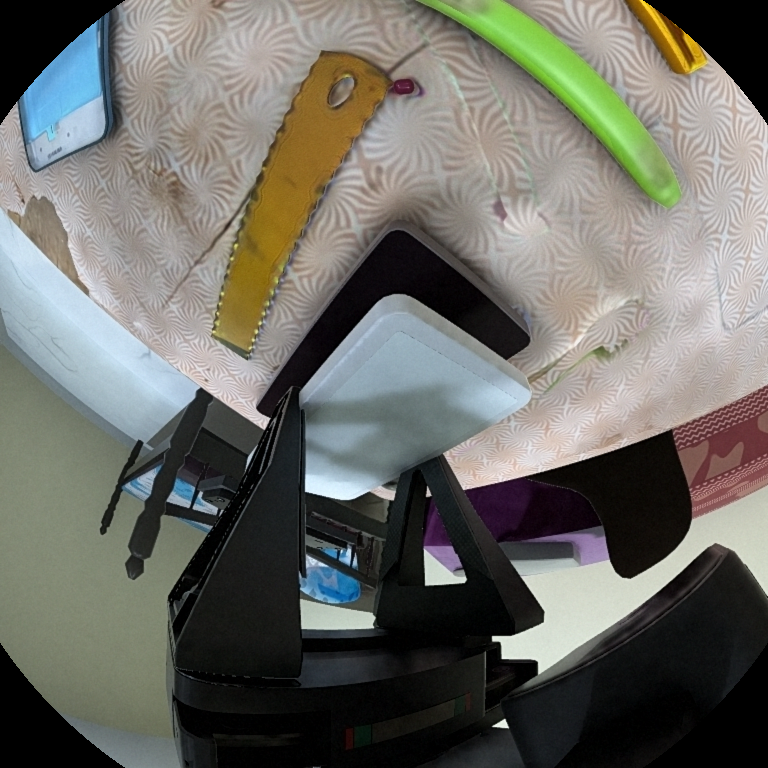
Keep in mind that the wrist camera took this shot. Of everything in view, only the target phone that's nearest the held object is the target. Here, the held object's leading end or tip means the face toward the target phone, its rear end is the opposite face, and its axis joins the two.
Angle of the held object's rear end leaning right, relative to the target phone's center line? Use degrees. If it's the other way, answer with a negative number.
8.6

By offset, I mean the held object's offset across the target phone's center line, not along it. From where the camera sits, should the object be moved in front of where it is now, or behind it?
behind

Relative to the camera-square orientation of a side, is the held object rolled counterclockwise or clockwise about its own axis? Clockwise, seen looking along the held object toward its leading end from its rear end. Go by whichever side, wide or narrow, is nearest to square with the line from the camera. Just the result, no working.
Clockwise
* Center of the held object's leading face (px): (360, 429)
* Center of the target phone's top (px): (364, 383)
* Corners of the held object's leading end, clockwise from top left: (392, 282), (532, 378), (348, 488), (245, 459)
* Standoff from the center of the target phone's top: 34 mm
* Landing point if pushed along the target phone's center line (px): (373, 362)
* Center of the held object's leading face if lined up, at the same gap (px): (351, 446)
